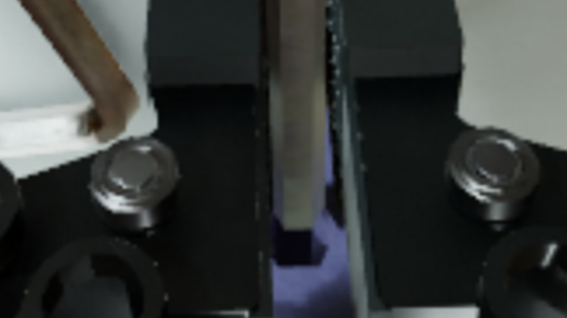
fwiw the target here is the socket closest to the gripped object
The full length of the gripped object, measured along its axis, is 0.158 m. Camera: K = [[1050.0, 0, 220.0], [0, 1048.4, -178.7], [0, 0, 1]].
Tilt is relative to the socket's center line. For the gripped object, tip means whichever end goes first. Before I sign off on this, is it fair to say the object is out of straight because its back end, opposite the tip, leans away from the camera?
Yes
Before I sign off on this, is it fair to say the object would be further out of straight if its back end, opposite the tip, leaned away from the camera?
Yes
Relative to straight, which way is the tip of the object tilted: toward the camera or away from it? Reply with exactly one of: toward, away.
toward
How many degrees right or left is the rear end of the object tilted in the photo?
2° left.
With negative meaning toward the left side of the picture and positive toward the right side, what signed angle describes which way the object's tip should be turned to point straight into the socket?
-2°
